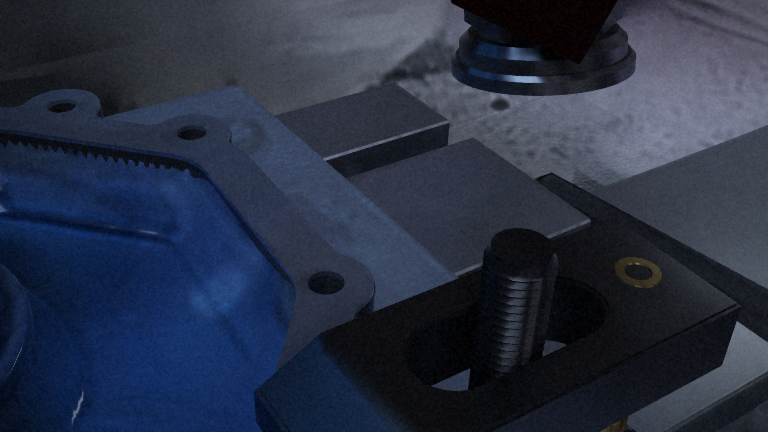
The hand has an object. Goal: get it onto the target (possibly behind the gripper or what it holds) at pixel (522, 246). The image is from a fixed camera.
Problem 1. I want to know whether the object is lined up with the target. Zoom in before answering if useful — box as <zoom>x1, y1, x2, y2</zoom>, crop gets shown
<zoom>350, 0, 740, 390</zoom>
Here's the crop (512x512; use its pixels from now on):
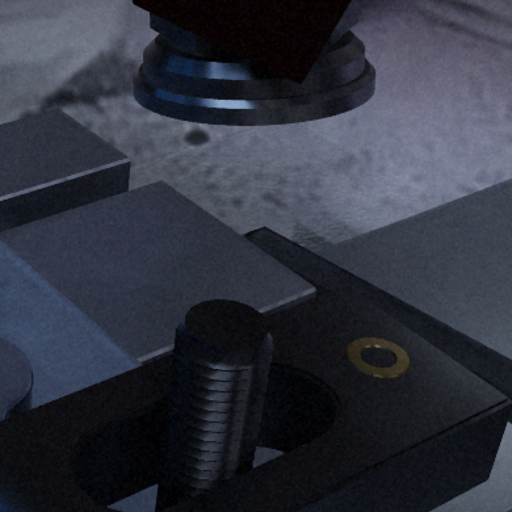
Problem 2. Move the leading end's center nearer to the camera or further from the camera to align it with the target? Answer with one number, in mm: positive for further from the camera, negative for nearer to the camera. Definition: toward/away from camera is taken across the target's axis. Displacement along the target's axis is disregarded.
-4
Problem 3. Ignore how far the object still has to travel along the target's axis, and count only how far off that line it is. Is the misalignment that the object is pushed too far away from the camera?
Yes
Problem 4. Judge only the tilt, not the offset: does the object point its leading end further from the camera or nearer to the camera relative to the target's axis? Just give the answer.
Nearer
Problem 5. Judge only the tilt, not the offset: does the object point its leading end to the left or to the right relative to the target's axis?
Right
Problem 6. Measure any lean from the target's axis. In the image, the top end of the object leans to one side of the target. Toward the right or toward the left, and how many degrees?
Toward the left, 7.1°
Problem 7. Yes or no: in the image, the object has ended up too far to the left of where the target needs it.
Yes
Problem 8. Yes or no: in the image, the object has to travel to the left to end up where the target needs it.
No
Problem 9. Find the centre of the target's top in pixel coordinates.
(226, 323)
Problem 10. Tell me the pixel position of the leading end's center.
(252, 88)
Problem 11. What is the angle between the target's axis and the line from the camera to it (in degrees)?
54.2°
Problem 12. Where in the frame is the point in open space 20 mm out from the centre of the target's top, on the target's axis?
(243, 208)
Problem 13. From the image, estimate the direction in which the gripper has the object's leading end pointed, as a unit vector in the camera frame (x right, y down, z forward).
[0.06, 0.90, 0.43]
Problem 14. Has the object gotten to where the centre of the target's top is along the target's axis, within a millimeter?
No
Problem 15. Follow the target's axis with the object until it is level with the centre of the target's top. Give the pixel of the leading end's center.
(221, 308)
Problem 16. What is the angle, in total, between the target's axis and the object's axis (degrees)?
10.7°
